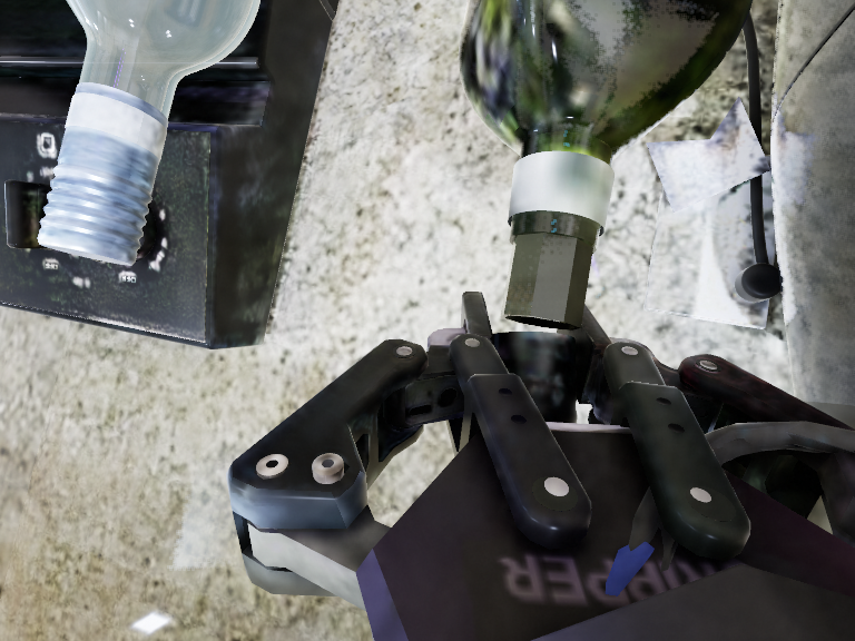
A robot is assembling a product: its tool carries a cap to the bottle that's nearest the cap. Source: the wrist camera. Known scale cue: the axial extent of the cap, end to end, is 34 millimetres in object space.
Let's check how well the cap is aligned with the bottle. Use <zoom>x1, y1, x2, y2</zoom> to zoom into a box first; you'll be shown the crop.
<zoom>440, 270, 620, 450</zoom>
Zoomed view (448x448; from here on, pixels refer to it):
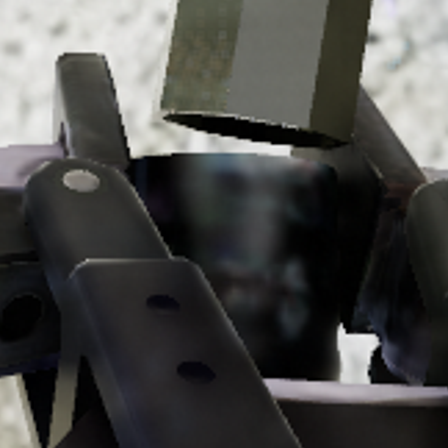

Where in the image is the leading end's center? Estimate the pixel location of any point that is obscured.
(217, 173)

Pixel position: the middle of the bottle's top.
(247, 130)

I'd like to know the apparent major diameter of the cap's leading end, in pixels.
233

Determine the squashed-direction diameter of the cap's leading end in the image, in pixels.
39

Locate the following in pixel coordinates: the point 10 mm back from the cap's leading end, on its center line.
(218, 247)

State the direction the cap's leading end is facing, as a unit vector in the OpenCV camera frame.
[0.04, -0.98, 0.20]

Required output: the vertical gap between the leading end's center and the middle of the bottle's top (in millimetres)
5.4

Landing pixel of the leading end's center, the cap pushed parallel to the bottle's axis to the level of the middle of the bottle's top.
(224, 134)

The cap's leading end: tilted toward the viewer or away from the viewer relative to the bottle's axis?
away

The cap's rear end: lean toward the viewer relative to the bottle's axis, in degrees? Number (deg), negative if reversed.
+5

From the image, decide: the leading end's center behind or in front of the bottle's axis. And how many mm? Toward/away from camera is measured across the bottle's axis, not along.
Unclear from this view: probably between 2.0 mm in front and 11.0 mm behind. I'd look again from closer, or from another side.

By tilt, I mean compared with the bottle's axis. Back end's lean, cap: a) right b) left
a

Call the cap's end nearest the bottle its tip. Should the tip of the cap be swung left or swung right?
It should be swung right.
